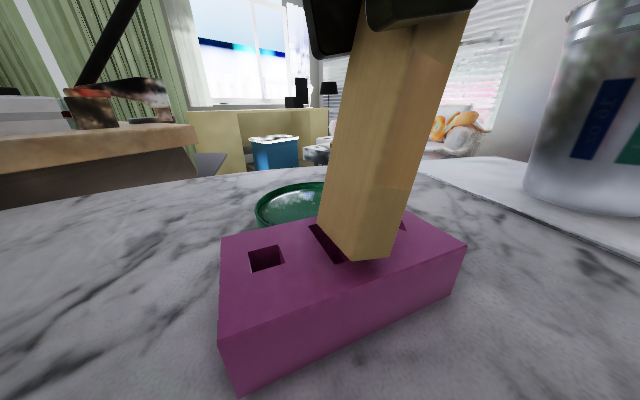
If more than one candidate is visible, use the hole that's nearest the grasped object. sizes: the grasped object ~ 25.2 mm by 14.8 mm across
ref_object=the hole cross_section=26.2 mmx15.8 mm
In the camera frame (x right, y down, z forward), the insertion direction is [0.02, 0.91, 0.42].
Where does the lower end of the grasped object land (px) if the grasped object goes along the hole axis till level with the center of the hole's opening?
(348, 251)
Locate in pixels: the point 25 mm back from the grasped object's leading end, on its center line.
(366, 168)
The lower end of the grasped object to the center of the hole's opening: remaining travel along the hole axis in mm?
5.4 mm
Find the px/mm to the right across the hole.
2.5
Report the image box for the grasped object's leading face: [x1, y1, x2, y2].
[315, 222, 389, 262]
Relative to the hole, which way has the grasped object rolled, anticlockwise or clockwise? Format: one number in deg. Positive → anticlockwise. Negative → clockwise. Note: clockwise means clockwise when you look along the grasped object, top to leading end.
1
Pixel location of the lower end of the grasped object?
(348, 238)
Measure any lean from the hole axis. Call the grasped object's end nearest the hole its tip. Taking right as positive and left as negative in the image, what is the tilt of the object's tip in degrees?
-11°
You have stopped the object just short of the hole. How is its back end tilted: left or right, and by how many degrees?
Right, 11°
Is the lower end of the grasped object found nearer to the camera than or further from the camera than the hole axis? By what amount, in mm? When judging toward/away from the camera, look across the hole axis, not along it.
Nearer, 7.9 mm
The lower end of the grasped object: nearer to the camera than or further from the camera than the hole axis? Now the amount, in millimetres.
Nearer, 7.9 mm
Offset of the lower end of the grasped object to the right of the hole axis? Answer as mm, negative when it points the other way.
4.1
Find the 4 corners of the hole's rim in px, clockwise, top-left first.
(307, 225), (339, 218), (374, 252), (334, 265)
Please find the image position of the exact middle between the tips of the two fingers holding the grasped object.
(377, 38)
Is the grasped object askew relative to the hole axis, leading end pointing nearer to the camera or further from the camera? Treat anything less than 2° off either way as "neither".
Nearer
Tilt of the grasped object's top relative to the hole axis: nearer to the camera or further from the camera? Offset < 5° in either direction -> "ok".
Further
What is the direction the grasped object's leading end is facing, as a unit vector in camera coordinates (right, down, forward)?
[-0.19, 0.94, 0.28]
